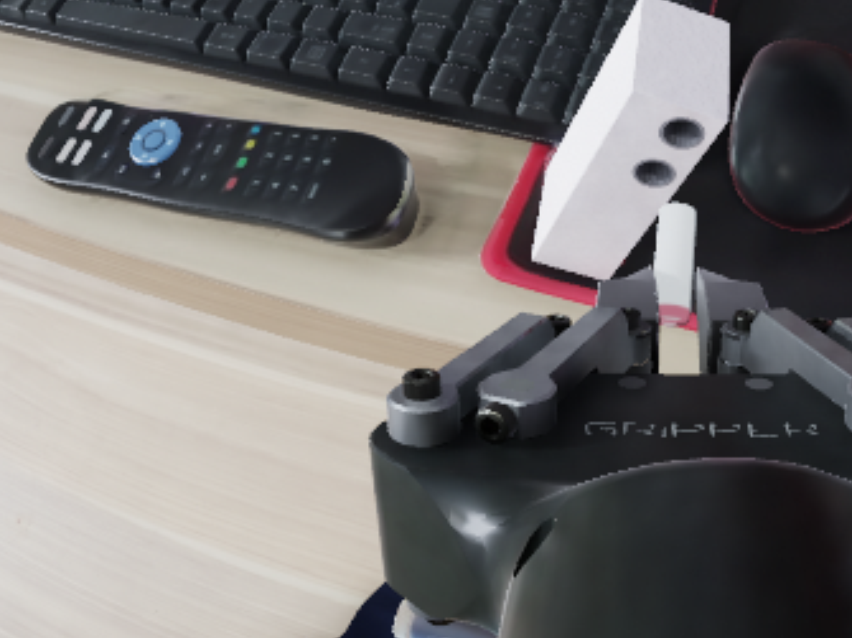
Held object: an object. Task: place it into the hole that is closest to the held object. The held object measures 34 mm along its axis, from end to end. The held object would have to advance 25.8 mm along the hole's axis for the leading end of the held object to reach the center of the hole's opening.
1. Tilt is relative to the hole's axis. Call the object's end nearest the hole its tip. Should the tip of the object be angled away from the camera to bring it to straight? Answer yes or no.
yes

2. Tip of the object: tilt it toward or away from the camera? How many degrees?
Away, 6.3°

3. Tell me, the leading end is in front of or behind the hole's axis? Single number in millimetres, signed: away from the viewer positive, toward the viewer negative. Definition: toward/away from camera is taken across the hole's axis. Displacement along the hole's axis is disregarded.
0
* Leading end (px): (677, 208)
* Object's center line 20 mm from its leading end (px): (672, 275)
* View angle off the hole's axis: 49.7 deg
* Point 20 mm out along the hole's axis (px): (678, 190)
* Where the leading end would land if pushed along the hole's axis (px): (682, 134)
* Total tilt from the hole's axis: 6.4 deg
